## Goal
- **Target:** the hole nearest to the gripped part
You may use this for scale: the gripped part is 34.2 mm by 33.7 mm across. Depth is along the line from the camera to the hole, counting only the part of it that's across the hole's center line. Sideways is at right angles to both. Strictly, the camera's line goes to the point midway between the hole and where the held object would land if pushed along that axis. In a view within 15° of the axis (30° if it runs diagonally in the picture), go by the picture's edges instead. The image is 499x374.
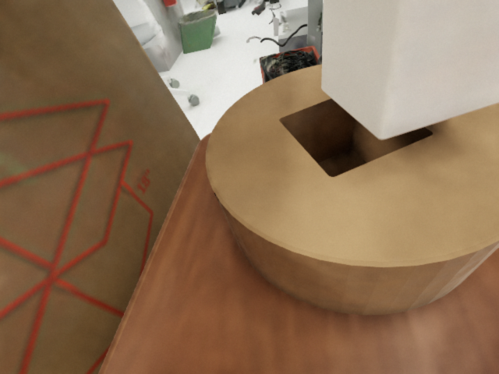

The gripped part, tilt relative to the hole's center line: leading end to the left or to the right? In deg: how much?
3° right
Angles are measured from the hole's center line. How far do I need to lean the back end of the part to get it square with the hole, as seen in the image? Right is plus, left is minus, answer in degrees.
3°
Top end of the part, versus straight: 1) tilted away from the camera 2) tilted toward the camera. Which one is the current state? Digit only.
1
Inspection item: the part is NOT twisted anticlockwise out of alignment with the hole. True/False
True
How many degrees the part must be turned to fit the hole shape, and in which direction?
8° counterclockwise
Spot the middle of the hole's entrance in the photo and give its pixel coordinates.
(347,125)
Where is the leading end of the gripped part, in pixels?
(401,94)
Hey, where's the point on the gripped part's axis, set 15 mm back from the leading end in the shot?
(411,36)
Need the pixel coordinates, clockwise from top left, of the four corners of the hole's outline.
(277,119), (359,87), (435,133), (331,178)
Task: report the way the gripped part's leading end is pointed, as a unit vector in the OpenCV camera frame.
[0.22, 0.71, 0.67]
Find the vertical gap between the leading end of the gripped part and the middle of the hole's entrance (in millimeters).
12.0
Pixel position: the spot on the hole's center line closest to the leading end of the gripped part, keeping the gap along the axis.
(350,92)
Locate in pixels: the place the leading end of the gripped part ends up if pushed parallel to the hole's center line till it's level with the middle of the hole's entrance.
(392,129)
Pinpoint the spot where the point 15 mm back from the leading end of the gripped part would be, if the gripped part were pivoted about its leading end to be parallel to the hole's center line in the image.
(415,37)
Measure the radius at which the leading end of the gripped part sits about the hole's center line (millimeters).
13.5
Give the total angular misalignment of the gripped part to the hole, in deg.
4
